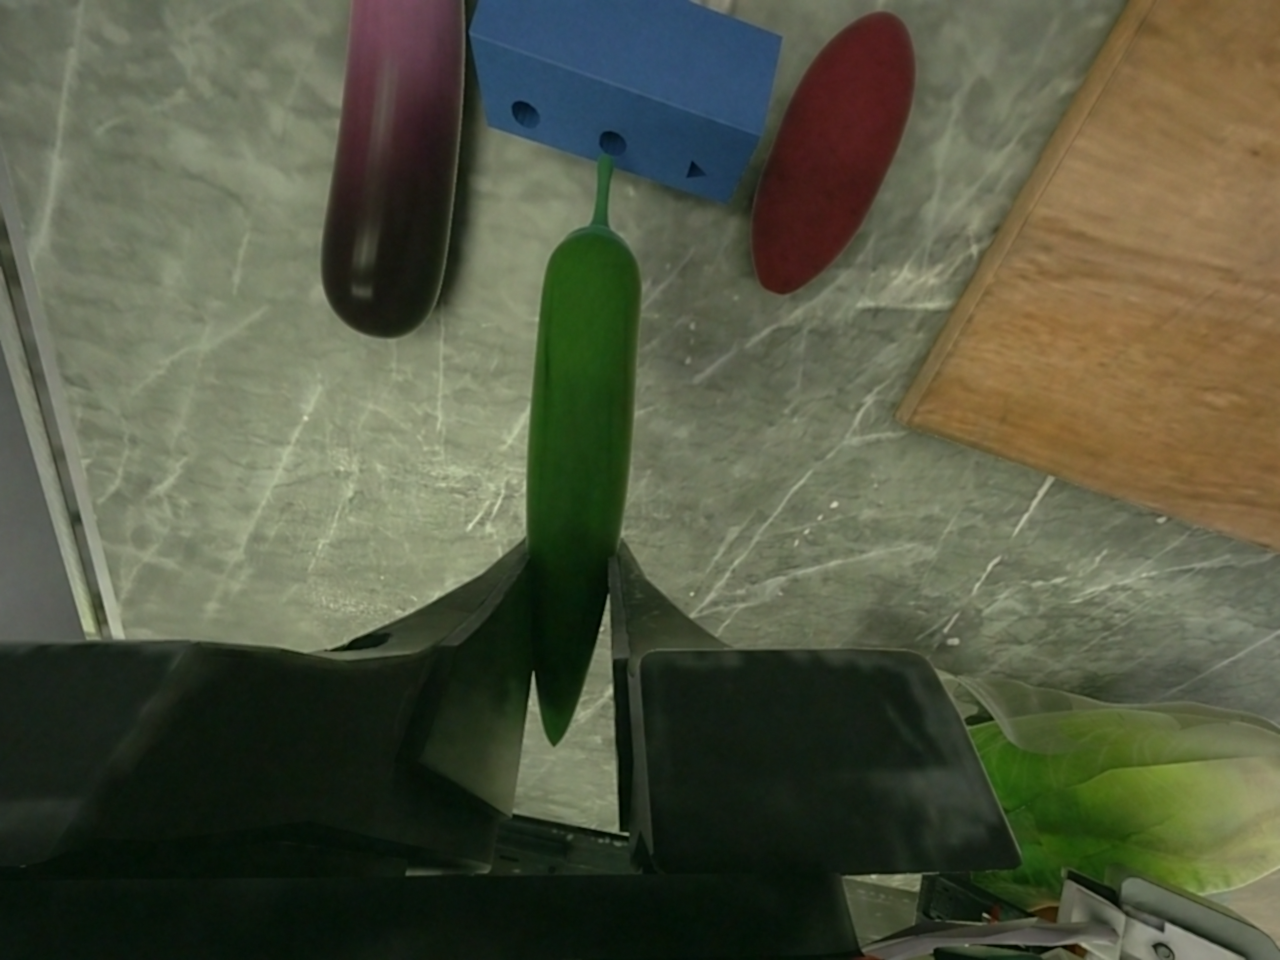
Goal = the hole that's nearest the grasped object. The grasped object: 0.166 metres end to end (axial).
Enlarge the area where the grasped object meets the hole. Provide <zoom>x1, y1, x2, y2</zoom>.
<zoom>460, 70, 660, 270</zoom>
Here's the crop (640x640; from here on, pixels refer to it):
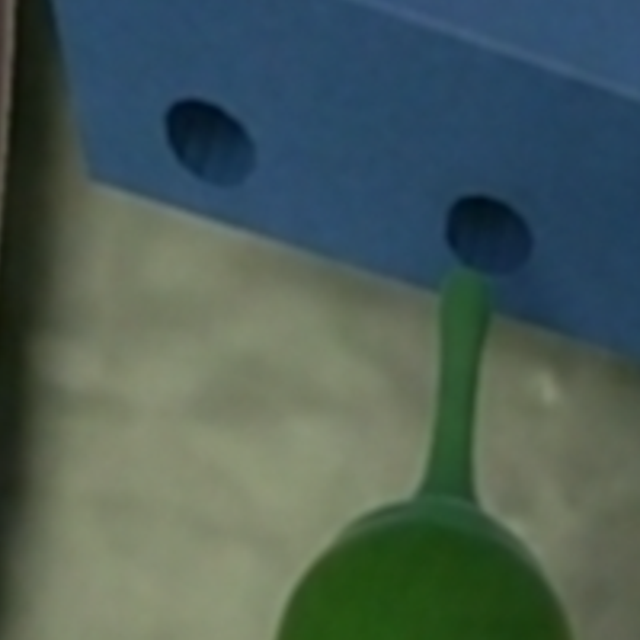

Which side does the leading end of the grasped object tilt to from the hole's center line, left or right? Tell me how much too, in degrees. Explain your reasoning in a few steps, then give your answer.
Leading end at (467,286)
20 mm back along its center line: (450,493)
If it were straight, that would be at (416,483)
The difference has a component of 35.7 px right
At about 11.61 px/mm, that's 35.7 / 11.61 = 3.1 mm
Its tail end leans asin(3.1 / 20) = 9° that way, so its leading end points left
Answer: left, 9°

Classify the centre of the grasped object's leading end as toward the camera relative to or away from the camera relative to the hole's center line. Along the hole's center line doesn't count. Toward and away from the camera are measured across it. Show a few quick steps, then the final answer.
Leading end at (467,286), hole at (488,237)
Gap along the axis ≈ 8.6 mm
Pushed straight in, it lands at (488,203)
Its miss has a component of 31.6 px toward the camera
Scale that way ≈ 8.67 px/mm
Offset = 31.6 / 8.67 = 3.6 mm
Answer: toward

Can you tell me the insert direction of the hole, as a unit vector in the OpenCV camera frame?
[0.21, -0.97, 0.13]

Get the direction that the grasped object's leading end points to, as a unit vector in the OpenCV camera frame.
[0.07, -0.99, 0.10]
